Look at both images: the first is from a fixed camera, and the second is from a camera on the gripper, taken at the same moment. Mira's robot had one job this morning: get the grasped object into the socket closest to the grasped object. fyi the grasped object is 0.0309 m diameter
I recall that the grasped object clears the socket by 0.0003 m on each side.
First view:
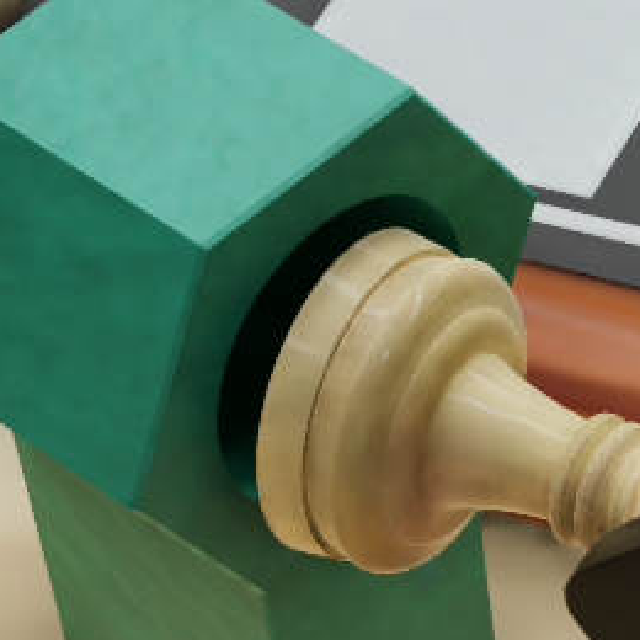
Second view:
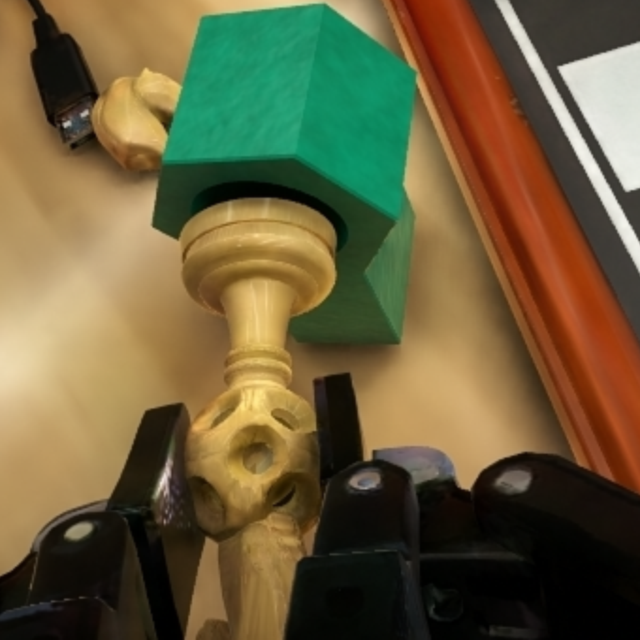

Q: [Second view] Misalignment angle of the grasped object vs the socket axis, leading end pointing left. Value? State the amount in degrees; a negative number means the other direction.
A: 11
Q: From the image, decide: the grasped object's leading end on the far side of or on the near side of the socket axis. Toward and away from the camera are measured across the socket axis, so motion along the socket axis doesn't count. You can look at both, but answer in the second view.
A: far side
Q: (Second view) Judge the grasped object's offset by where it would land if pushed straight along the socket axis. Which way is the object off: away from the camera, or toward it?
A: away
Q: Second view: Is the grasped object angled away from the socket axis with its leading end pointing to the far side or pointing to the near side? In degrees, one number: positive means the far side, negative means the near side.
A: 6
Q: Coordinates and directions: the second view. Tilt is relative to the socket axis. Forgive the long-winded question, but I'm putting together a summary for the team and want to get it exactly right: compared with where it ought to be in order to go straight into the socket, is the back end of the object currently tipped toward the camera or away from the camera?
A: Toward
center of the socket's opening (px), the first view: [341, 350]
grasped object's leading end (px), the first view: [352, 389]
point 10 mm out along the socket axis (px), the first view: [418, 399]
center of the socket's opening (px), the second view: [268, 224]
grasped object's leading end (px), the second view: [258, 242]
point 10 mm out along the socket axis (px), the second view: [259, 269]
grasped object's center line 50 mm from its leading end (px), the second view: [262, 494]
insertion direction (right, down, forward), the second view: [0.16, -0.84, 0.51]
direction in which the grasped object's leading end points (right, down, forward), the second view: [-0.03, -0.81, 0.58]
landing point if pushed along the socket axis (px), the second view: [261, 228]
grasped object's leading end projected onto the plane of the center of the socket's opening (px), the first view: [327, 374]
